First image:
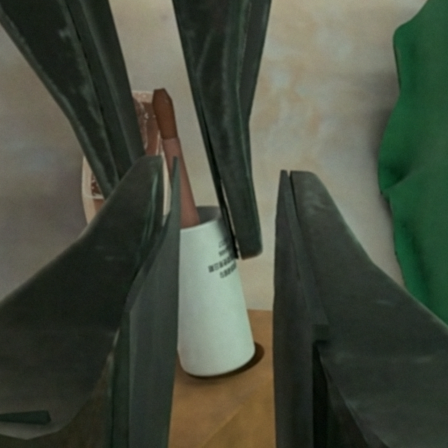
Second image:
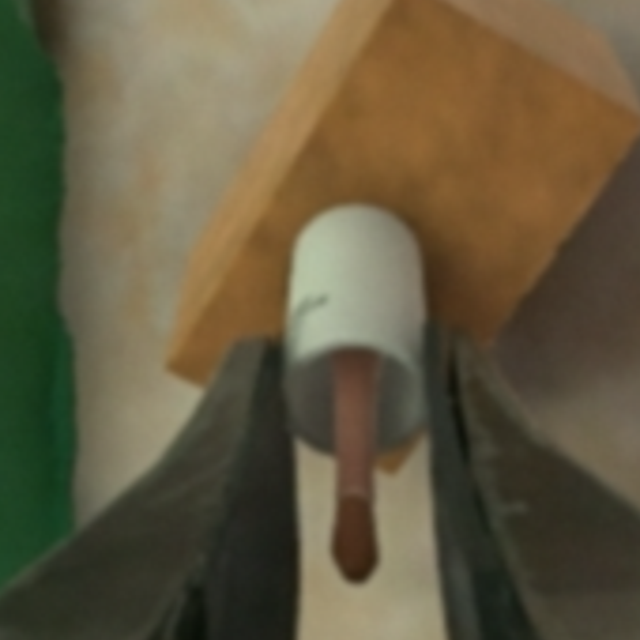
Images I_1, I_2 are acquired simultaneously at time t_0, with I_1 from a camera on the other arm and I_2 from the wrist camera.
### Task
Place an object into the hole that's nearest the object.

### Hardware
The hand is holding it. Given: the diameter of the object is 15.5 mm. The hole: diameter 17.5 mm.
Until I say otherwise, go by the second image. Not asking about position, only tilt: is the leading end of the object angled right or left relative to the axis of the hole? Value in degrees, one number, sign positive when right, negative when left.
1
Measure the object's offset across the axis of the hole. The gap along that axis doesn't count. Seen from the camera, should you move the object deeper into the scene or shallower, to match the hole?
Deeper
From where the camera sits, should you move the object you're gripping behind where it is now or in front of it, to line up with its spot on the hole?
Behind
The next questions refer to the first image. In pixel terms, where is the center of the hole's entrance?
[224, 359]
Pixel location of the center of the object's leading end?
[218, 359]
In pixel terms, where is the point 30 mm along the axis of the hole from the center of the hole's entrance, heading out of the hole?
[193, 226]
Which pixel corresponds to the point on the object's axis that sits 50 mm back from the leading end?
[167, 128]
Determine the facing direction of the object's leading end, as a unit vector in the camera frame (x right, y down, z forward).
[0.20, 0.96, 0.19]
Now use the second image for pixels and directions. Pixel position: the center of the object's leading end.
[356, 259]
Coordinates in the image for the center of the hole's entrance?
[353, 283]
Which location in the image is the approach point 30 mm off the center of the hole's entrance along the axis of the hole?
[355, 416]
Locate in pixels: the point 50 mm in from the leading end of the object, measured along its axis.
[355, 516]
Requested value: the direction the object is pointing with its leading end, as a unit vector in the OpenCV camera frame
[-0.06, -0.47, 0.88]
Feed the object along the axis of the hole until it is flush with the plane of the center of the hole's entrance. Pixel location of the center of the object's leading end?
[356, 251]
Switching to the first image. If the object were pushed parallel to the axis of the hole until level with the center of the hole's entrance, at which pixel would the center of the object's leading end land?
[221, 369]
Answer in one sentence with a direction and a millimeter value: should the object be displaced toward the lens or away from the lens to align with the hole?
It should be displaced 4 mm away from the lens.
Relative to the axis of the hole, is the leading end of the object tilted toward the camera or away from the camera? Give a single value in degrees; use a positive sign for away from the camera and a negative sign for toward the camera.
0
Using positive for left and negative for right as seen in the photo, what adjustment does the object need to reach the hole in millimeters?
-1 mm
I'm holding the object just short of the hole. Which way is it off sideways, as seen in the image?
Left.
